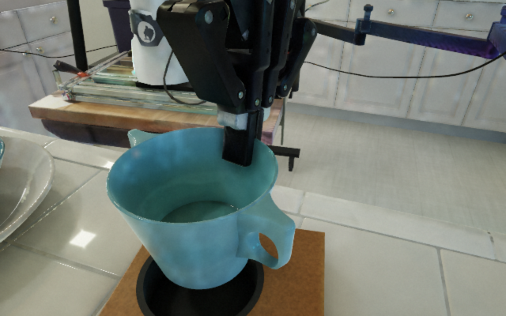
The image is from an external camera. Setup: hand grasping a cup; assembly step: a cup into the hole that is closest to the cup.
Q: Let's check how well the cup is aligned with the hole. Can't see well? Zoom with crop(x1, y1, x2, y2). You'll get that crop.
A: crop(120, 96, 340, 316)
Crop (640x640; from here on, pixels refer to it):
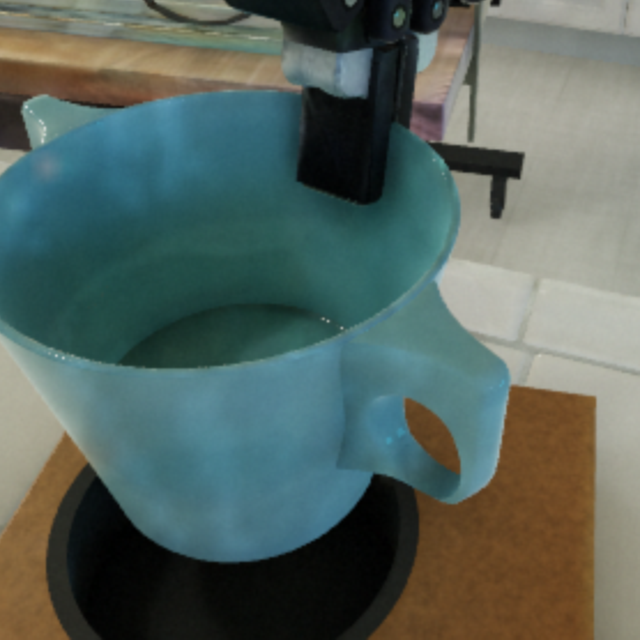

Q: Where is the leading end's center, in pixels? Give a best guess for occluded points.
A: x=248, y=454

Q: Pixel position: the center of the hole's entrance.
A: x=236, y=520

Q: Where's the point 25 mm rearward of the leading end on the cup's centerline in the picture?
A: x=238, y=377

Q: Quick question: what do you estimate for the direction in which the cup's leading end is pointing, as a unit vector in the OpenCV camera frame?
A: [0.01, 0.84, 0.54]

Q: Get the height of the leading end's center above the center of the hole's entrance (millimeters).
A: 1.2

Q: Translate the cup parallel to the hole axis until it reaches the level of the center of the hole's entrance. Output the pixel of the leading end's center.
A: x=248, y=457

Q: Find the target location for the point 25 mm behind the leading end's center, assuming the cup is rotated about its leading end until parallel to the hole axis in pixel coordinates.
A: x=240, y=377

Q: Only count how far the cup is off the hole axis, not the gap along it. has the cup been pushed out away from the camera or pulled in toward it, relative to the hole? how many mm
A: pushed out away from the camera, 17.2 mm

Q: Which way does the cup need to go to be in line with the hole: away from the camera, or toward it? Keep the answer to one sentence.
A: It needs to go toward the camera.

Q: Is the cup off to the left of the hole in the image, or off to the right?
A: It's off to the right.

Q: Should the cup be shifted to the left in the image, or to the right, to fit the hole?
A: It should be shifted to the left.
